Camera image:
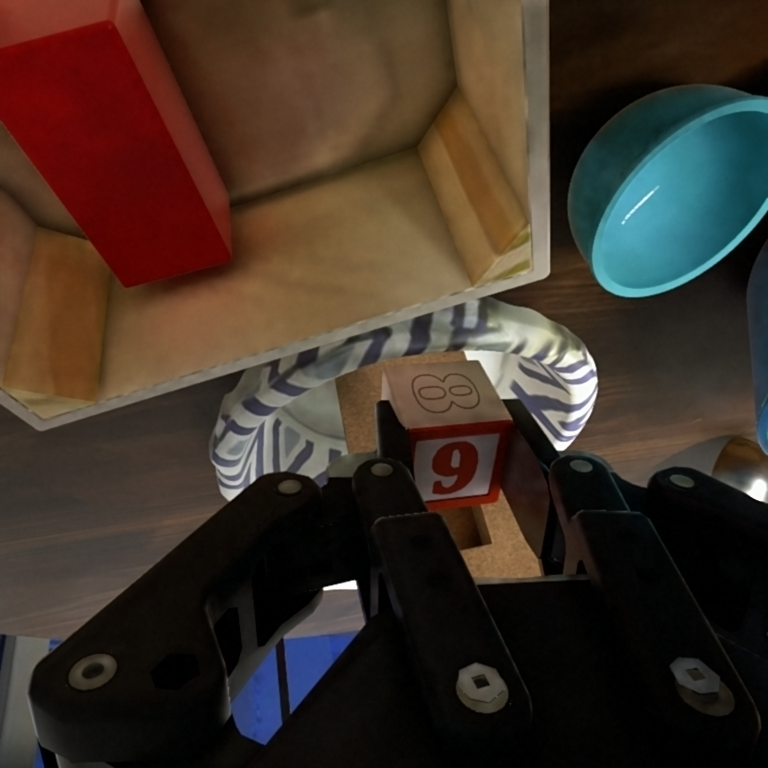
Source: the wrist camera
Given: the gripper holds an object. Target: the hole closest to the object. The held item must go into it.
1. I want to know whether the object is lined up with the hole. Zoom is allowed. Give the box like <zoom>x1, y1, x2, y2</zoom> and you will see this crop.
<zoom>300, 390, 560, 650</zoom>
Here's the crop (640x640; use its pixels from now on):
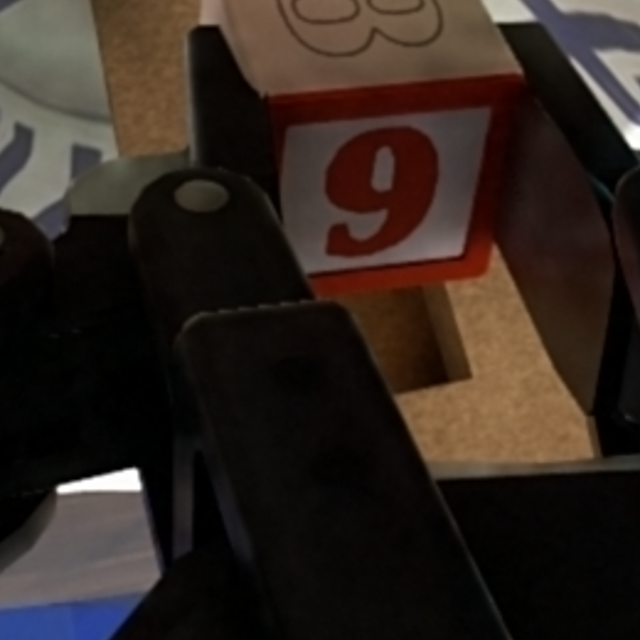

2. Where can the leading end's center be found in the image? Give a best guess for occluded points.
(332, 200)

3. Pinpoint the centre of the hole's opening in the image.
(332, 292)

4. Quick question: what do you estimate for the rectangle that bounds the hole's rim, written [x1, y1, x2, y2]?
[200, 171, 475, 427]

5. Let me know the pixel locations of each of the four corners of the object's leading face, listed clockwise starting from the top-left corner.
(192, 130), (411, 109), (488, 277), (240, 307)

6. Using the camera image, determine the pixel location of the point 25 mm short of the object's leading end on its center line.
(353, 33)

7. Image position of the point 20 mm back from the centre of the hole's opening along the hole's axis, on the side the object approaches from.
(334, 224)

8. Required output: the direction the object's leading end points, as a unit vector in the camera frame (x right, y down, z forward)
[-0.04, 0.81, 0.58]

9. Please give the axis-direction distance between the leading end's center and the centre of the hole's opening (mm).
25.8 mm

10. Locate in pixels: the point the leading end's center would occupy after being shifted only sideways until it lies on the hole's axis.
(334, 201)

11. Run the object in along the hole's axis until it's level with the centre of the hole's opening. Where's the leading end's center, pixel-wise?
(330, 291)

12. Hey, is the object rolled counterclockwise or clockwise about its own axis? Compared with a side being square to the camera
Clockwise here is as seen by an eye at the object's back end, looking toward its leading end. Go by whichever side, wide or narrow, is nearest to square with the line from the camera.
counterclockwise

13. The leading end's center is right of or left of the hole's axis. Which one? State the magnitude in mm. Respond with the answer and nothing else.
left, 0.2 mm

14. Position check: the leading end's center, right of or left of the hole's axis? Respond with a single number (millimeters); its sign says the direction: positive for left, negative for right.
0.2

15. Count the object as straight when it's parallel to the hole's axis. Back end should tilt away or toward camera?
toward

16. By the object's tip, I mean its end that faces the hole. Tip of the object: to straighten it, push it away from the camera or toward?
Away

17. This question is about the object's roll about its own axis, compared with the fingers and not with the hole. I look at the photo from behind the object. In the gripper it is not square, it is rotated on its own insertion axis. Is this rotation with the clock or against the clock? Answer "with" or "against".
against

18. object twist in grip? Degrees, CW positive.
-7.9°

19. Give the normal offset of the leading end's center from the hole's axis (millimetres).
0.3 mm
